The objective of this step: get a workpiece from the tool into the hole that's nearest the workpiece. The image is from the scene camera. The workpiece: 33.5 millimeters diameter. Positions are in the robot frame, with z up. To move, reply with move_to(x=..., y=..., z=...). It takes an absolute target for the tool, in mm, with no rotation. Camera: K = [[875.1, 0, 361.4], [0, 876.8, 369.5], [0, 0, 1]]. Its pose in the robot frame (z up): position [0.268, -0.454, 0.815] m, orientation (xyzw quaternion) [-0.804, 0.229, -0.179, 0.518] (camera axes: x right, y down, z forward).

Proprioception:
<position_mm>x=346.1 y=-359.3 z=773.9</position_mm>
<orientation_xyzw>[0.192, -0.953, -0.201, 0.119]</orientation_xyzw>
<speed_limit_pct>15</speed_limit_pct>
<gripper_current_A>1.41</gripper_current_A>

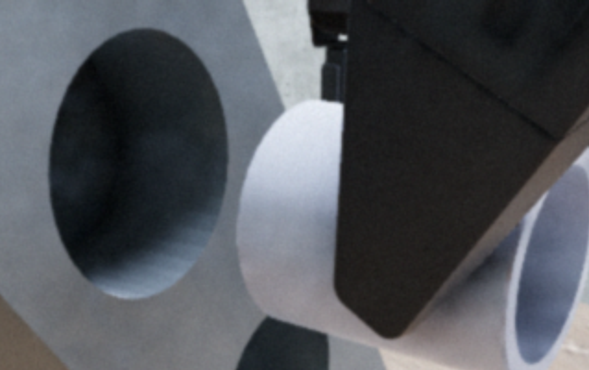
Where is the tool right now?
x=346.1 y=-359.3 z=773.9
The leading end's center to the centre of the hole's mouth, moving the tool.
move_to(x=325.7, y=-348.8, z=780.0)
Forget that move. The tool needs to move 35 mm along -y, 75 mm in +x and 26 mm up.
move_to(x=421.1, y=-394.3, z=799.9)
